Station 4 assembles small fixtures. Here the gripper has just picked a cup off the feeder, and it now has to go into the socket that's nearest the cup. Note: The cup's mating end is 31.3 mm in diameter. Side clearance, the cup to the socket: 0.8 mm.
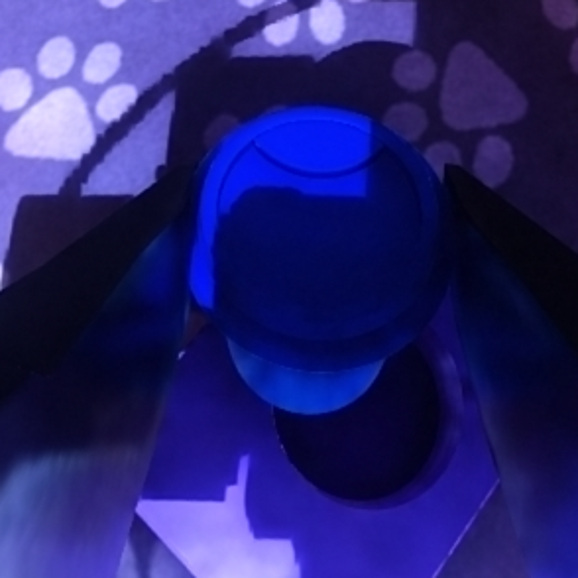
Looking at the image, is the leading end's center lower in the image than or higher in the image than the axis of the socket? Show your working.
Leading end at [307, 332], socket at [366, 397]
Gap along the axis ≈ 5.2 mm
Pushed straight in, it lands at [306, 335]
Its miss has a component of 62.5 px toward the top of the picture
Scale that way ≈ 6.3 px/mm
Offset = 62.5 / 6.3 = 9.9 mm
Final answer: Higher
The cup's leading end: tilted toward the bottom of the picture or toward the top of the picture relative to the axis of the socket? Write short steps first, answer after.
Leading end at [307, 332]
30 mm back along its center line: [314, 253]
If it were straight, that would be at [311, 310]
The difference has a component of 57.5 px toward the top of the picture
At about 7.26 px/mm, that's 57.5 / 7.26 = 7.9 mm
Its tail end leans asin(7.9 / 30) = 15° that way, so its leading end points toward the bottom of the picture
Final answer: Down
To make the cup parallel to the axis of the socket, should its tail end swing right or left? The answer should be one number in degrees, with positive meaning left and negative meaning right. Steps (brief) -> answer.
Leading end at [307, 332]
30 mm back along its center line: [314, 253]
If it were straight, that would be at [311, 310]
The difference has a component of 4.5 px right
At about 6.92 px/mm, that's 4.5 / 6.92 = 0.7 mm
Its tail end leans asin(0.7 / 30) = 1° that way, so its leading end points left
Final answer: 1
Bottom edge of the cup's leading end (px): [310, 417]
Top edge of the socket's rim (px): [361, 296]
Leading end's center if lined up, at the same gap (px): [369, 396]
